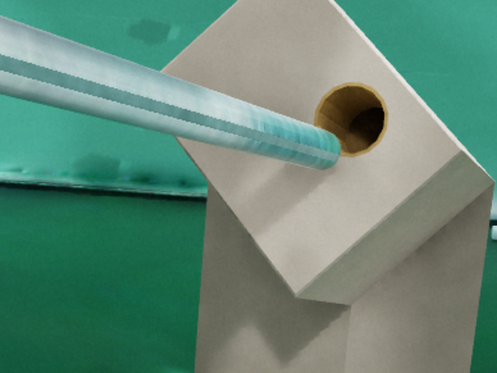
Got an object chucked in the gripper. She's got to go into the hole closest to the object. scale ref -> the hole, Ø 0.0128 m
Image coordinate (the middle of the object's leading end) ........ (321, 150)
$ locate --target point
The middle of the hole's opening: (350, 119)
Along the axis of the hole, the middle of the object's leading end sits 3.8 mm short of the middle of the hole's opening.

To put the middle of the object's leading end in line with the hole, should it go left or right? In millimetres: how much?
4.6 mm right

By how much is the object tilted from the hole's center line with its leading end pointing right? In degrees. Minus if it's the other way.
2

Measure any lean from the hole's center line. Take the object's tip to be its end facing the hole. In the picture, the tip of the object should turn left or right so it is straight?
left

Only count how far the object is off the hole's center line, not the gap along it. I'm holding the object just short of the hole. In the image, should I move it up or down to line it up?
up

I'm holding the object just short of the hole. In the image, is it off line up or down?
down

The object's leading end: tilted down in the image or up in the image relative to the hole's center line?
up

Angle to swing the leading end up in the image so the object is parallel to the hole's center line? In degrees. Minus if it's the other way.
-4

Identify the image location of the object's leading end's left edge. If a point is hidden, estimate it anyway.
(302, 151)

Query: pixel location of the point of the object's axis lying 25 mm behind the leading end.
(274, 136)

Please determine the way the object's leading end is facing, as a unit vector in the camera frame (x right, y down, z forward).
[0.35, 0.15, 0.93]

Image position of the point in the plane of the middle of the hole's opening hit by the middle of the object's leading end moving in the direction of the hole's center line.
(327, 153)

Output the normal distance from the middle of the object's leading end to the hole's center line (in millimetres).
7.7

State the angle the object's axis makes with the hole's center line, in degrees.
4
